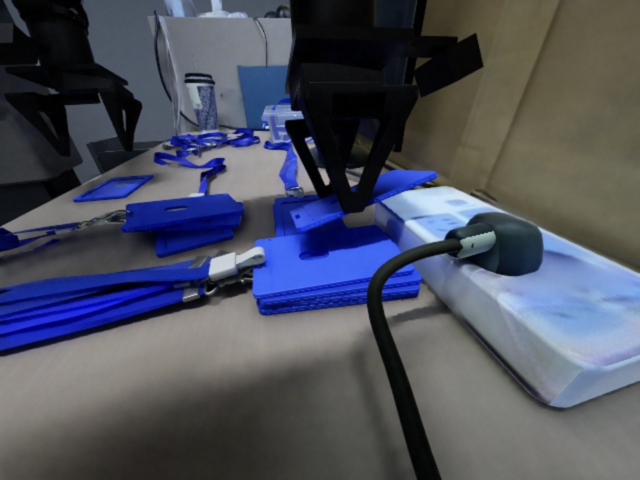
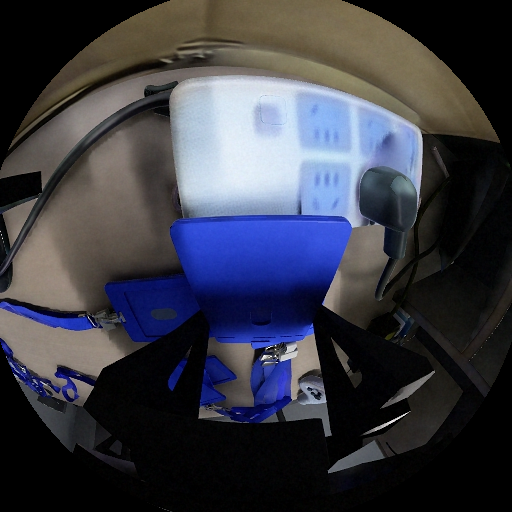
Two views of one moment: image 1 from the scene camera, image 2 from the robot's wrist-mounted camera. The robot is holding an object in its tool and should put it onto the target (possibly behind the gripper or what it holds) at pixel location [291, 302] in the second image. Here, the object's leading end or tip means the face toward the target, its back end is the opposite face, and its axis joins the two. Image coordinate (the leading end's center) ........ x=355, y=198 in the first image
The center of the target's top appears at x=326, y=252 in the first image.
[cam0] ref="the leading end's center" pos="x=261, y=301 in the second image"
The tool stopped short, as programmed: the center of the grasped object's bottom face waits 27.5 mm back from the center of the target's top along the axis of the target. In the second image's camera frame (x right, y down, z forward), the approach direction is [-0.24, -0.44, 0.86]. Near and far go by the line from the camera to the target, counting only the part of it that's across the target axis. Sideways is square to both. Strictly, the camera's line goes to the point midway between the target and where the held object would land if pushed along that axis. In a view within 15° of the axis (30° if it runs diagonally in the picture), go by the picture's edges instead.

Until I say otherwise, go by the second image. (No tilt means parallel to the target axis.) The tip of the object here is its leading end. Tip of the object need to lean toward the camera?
No
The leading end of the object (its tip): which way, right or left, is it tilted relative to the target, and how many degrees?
Right, 18°
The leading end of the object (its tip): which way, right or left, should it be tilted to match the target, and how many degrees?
Left, 18°
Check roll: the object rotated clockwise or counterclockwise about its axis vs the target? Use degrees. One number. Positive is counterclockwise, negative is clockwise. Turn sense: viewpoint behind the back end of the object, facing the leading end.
2
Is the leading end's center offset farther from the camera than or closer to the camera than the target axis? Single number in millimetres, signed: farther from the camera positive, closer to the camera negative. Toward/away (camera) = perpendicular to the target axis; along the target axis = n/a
-43
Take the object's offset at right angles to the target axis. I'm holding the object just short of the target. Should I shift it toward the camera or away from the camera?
I should shift it away from the camera.
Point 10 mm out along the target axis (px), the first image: x=326, y=241
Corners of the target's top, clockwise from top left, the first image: x=254, y=239, x=377, y=223, x=417, y=269, x=251, y=296
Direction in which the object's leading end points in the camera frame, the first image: [0.34, 0.88, 0.34]
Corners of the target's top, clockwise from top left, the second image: x=246, y=245, x=338, y=235, x=315, y=333, x=251, y=350
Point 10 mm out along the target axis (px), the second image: x=295, y=310
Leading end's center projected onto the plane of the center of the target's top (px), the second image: x=250, y=275
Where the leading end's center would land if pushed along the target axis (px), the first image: x=354, y=227
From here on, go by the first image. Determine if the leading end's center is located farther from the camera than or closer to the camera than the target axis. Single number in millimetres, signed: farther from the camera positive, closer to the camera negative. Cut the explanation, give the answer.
41
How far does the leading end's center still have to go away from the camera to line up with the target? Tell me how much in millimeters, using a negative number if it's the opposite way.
-41
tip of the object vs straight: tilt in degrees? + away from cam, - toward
-8°
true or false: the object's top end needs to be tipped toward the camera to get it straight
true
